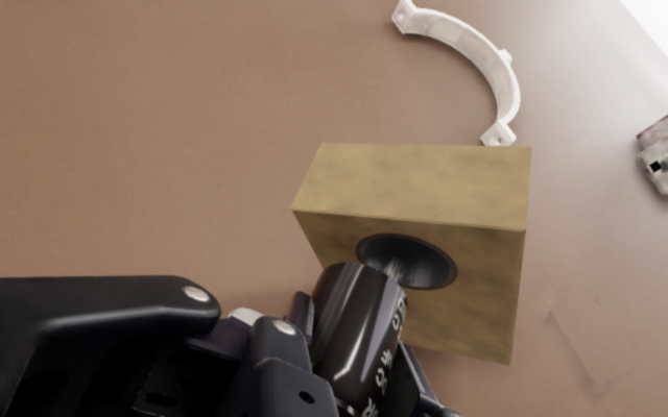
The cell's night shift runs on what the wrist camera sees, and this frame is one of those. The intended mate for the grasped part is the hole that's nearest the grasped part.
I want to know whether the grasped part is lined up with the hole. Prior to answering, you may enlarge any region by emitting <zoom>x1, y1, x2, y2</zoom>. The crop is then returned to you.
<zoom>250, 127, 540, 417</zoom>
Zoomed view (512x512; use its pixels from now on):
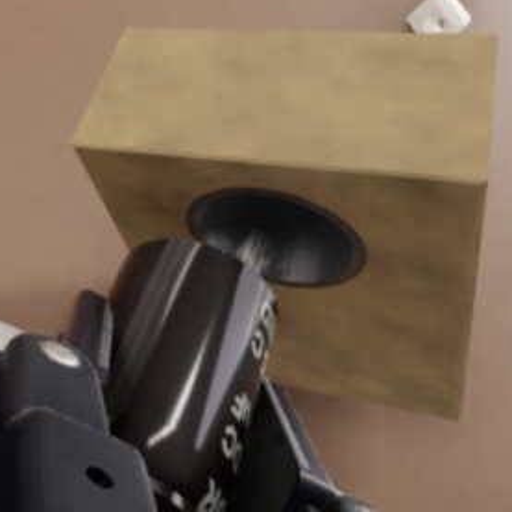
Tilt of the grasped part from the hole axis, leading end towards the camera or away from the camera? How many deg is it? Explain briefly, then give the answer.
If it were straight, the grasped part would be seen about 66° from end-on
It's seen about 54° from end-on
Its rear end leans 66 - 54 = 12° towards the camera, so its leading end points away from the camera
=> Away, 12°
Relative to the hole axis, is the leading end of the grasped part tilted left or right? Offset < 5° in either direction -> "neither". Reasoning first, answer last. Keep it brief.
Leading end at [198, 292]
30 mm back along its center line: [142, 439]
If it were straight, that would be at [148, 454]
The difference has a component of 7.9 px left
At about 6.31 px/mm, that's 7.9 / 6.31 = 1.3 mm
Its rear end leans asin(1.3 / 30) = 2° that way, so its leading end points right
=> neither
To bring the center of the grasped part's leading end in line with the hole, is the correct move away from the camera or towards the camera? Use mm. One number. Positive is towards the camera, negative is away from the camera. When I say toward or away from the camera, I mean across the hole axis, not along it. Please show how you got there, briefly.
Leading end at [198, 292], hole at [273, 241]
Gap along the axis ≈ 15.0 mm
Pushed straight in, it lands at [219, 224]
Its miss has a component of 0.7 px towards the camera
Scale that way ≈ 2.55 px/mm
Offset = 0.7 / 2.55 = 0.3 mm
=> -0.3
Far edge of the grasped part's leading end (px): [187, 335]
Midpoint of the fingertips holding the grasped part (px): [154, 386]
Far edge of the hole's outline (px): [261, 275]
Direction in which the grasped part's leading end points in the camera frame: [0.34, -0.63, 0.70]
